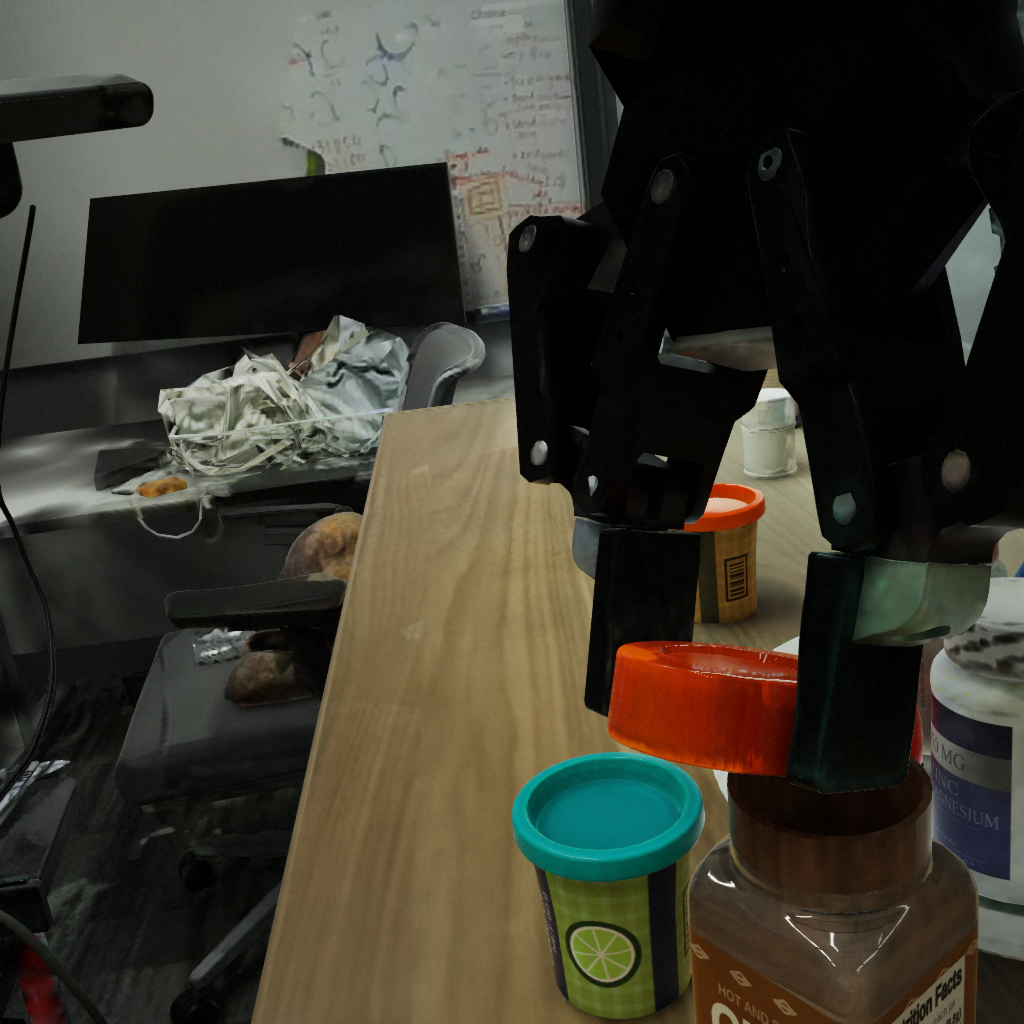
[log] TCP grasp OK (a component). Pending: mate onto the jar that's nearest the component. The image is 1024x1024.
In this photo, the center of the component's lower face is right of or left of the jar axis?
Left
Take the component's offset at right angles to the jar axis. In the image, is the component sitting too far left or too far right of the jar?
Left
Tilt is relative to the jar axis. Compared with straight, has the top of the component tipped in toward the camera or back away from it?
It has tipped 19 degrees back away from the camera.
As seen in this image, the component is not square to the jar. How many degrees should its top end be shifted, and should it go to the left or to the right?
8 degrees, to the left
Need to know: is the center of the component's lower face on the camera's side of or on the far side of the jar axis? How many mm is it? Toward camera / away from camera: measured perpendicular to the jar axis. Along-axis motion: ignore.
Camera's side, 8.9 mm
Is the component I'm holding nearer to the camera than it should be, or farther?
It's nearer than it should be.
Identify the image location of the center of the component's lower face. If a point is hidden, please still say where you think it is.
(728,743)
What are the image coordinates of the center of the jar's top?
(827,781)
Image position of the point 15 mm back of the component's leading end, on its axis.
(736,660)
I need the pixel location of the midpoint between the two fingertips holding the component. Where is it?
(726,760)
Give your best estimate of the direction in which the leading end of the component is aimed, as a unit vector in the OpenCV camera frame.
[-0.09, 1.00, 0.02]
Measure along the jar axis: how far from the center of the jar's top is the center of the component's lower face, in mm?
13.2 mm
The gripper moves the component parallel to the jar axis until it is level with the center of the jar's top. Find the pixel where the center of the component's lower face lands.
(732,807)
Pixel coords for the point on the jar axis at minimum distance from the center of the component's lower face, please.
(825,718)
